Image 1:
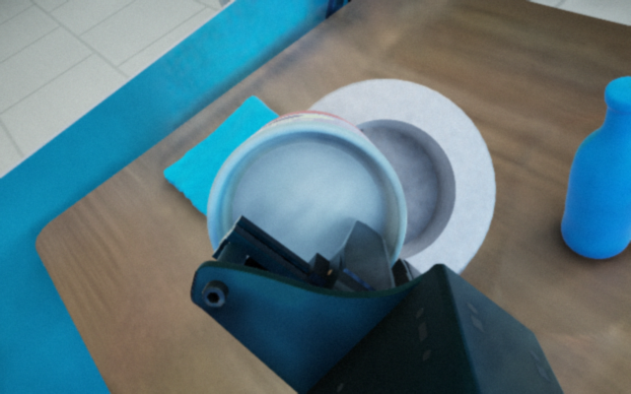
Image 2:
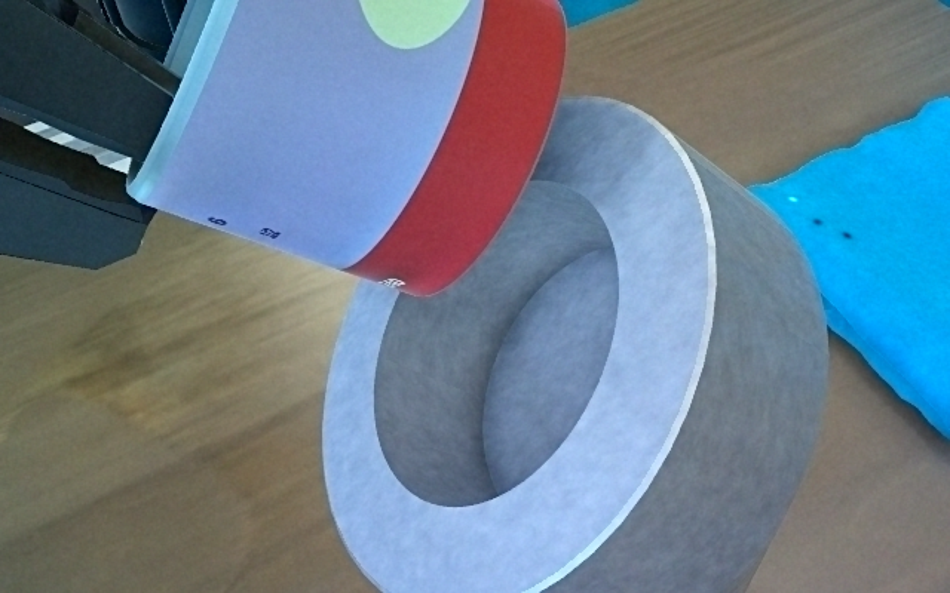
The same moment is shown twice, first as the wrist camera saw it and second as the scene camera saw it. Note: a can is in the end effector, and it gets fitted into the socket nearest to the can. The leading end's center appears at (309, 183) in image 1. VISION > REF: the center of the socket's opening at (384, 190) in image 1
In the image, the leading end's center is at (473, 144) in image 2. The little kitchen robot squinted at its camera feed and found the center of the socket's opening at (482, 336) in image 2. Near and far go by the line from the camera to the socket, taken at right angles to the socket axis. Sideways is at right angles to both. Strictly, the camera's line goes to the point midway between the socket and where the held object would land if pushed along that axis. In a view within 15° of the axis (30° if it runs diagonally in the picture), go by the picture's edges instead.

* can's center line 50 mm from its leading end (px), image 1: (307, 218)
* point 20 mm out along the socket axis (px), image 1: (392, 191)
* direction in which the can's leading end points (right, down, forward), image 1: [0.01, -0.26, 0.97]
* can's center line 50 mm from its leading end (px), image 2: (227, 32)
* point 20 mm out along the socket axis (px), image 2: (404, 300)
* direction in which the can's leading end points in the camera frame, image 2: [0.85, 0.33, 0.41]
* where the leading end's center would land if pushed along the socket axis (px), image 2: (519, 173)
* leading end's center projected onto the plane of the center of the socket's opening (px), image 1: (309, 183)

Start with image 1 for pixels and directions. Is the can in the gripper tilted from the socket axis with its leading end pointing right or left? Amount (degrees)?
right, 1 degree

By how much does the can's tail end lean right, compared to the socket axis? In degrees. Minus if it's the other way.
-1

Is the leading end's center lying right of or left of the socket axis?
left

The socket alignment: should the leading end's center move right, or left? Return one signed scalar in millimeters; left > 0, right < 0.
-35

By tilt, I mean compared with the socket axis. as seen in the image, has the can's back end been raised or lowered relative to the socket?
it's been lowered.

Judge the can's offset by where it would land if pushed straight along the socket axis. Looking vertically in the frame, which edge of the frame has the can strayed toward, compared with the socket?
The top edge

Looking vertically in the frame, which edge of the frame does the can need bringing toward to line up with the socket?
The bottom edge
